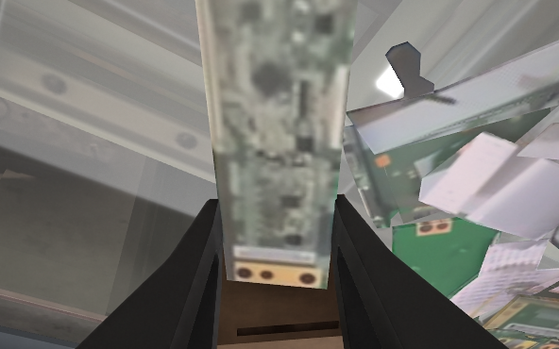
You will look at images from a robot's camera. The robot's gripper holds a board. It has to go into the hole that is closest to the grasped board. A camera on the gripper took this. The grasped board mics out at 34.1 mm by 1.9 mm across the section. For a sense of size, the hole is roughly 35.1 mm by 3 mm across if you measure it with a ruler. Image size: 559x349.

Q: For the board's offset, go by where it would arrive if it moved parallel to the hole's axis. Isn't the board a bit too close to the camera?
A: No

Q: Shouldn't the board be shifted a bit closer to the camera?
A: Yes

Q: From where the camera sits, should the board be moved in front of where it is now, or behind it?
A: in front

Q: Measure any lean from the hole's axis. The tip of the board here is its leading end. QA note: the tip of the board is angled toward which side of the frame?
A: Left

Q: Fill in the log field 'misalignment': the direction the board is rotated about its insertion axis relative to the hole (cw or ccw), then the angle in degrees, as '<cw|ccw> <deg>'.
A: cw 9

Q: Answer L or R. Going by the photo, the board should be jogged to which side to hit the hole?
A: R

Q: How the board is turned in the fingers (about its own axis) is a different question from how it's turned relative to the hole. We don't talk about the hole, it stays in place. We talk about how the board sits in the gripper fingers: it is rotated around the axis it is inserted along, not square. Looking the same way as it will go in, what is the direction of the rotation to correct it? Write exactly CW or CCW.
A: CCW

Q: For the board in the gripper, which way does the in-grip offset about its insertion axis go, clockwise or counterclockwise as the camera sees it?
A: clockwise

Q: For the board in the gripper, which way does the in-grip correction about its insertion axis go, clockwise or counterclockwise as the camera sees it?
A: counterclockwise

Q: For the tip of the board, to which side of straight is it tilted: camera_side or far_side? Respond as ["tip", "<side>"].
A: ["tip", "camera_side"]
